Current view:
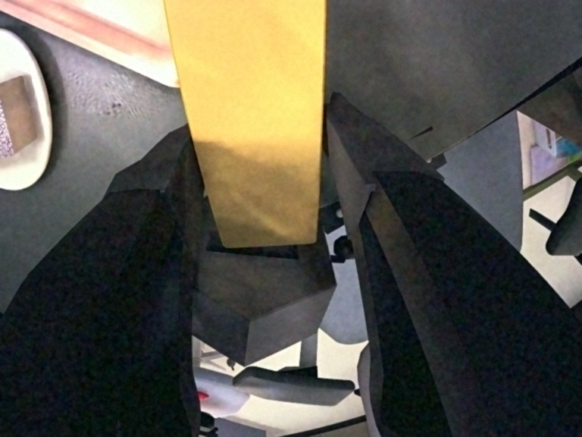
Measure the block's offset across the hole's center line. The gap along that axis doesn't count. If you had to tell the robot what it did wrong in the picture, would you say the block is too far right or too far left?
I'd say it's too far right.
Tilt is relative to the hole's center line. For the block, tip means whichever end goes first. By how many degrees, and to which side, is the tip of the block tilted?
11° to the right
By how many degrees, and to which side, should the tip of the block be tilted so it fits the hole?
11° to the left
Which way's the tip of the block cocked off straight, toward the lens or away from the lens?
Away
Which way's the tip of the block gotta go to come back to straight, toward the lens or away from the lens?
Toward
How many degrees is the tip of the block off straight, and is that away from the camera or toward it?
12°, away from the camera
